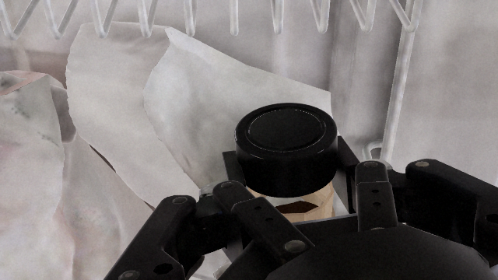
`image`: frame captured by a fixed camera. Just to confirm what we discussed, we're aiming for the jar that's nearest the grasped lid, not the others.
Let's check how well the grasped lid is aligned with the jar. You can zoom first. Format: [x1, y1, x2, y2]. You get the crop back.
[190, 70, 380, 260]
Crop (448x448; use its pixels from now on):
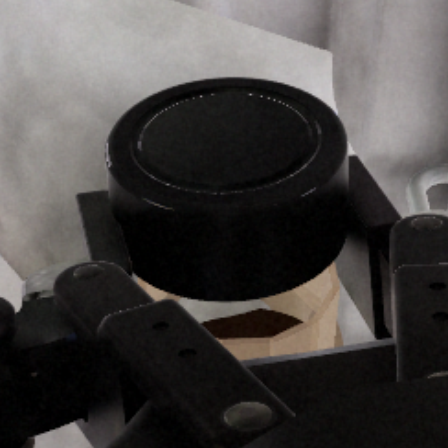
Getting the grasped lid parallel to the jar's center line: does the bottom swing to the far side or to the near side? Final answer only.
Far side
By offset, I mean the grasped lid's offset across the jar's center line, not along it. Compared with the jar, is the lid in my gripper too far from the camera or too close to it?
It's too far from the camera.
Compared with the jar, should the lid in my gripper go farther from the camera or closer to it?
It should go closer to the camera.
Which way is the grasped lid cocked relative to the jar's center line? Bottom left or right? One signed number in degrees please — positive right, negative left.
4
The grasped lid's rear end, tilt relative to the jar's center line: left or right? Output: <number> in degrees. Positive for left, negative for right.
4
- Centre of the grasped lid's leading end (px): (230, 227)
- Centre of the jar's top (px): (238, 272)
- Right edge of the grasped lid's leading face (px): (347, 225)
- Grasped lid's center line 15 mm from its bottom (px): (226, 161)
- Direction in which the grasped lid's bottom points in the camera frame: [0.08, 0.82, 0.56]
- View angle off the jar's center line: 48 degrees
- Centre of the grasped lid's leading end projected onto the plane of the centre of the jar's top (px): (229, 247)
